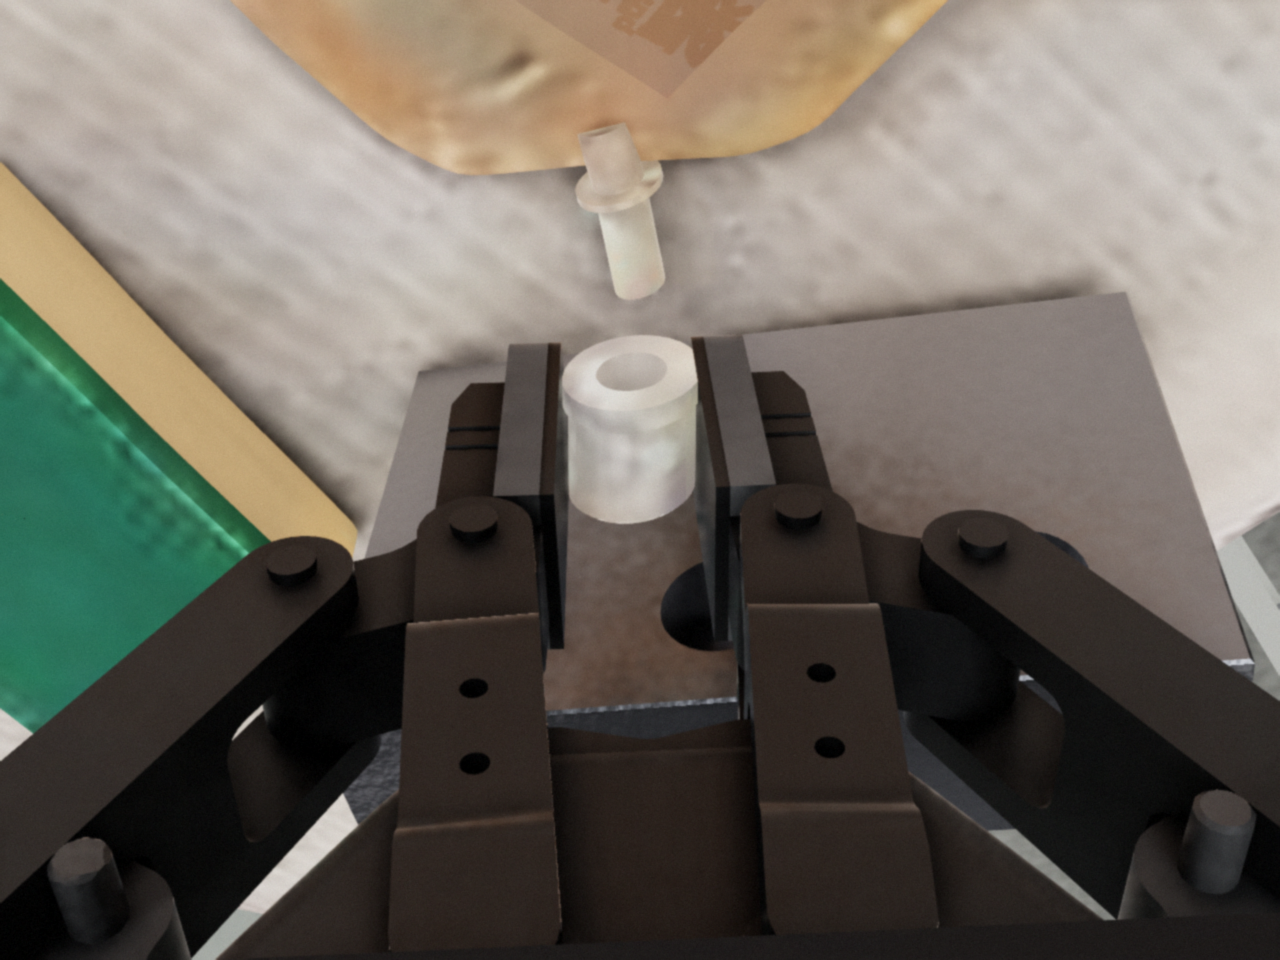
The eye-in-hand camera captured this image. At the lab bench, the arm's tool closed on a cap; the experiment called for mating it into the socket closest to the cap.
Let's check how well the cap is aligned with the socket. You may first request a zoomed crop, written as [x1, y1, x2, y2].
[350, 280, 880, 810]
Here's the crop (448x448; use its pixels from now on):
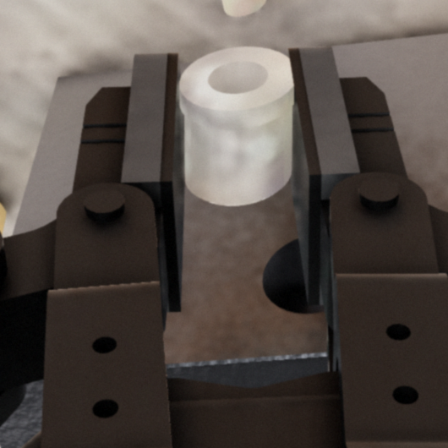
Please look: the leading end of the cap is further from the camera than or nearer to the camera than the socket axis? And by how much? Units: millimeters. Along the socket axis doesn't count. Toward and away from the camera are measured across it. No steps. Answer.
nearer, 2.0 mm
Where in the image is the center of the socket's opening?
[315, 272]
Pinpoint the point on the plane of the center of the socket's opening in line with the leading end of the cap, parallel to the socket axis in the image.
[262, 292]
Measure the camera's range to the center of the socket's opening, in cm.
21.3 cm
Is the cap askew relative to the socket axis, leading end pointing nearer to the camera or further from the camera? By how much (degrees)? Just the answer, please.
nearer, 5°
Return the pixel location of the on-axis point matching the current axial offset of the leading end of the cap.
[292, 159]
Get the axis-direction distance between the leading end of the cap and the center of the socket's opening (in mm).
24.8 mm
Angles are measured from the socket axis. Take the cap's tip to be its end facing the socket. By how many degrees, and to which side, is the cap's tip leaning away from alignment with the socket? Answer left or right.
11 degrees, left
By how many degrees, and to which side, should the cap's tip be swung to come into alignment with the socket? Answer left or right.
11 degrees, right
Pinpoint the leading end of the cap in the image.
[236, 180]
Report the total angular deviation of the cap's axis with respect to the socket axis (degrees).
12°
